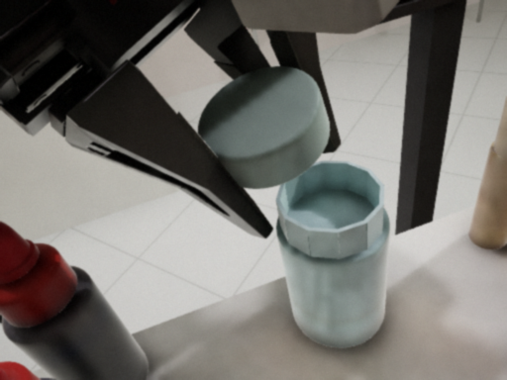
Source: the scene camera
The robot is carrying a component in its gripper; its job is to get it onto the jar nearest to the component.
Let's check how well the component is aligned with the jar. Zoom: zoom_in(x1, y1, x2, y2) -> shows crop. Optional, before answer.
zoom_in(70, 0, 380, 310)
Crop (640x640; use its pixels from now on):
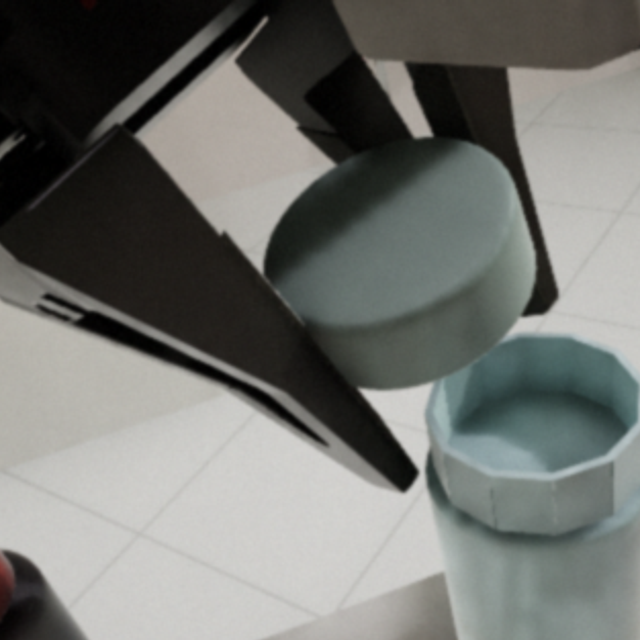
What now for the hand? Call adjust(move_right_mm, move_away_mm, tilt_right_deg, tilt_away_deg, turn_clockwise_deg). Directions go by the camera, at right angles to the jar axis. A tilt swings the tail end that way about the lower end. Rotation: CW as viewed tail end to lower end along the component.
adjust(17.5, -15.4, 11, 12, 0)
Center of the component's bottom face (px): (414, 292)
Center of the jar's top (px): (534, 398)
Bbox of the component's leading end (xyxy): [301, 204, 537, 394]
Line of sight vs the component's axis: 46°
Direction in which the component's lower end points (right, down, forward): [0.35, 0.56, 0.75]
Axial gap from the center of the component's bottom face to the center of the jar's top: 13 mm
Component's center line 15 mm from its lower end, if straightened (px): (400, 213)
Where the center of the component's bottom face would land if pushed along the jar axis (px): (425, 354)
